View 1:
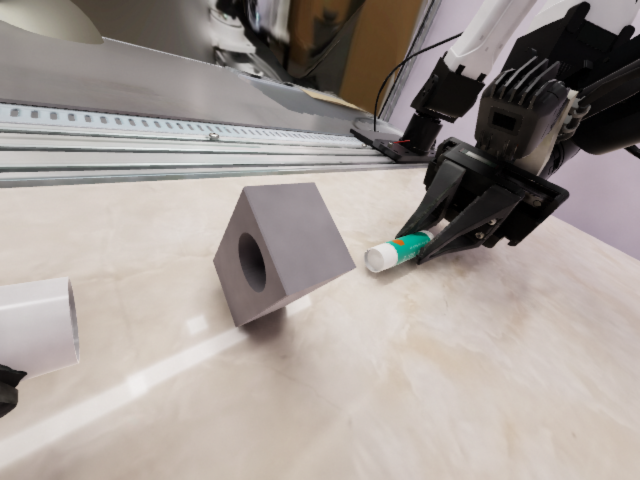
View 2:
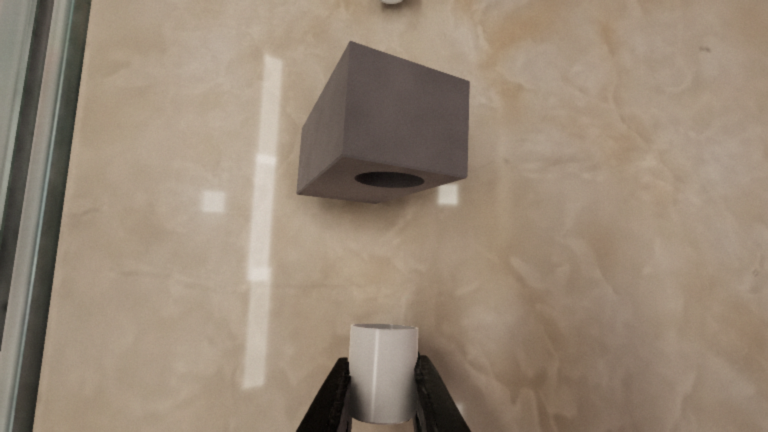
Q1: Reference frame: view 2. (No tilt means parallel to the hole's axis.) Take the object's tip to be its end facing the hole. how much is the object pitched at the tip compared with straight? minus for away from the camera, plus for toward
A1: -9°

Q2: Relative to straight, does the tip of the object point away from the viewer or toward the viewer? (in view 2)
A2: away

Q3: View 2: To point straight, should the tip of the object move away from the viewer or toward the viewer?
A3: toward

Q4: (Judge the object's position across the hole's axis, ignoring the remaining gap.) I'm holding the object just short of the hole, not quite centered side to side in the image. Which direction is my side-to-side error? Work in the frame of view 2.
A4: Rightward.

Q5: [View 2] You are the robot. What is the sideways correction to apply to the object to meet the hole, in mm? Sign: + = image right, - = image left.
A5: -0.7 mm

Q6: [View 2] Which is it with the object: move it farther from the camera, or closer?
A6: Move it closer to the camera, 1.5 mm.

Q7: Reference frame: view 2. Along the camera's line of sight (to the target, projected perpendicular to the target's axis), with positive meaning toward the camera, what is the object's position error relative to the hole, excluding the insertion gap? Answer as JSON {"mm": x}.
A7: {"mm": -1.5}

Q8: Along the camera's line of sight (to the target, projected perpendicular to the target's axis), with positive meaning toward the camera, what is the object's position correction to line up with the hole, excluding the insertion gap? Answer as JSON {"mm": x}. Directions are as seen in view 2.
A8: {"mm": 1.5}
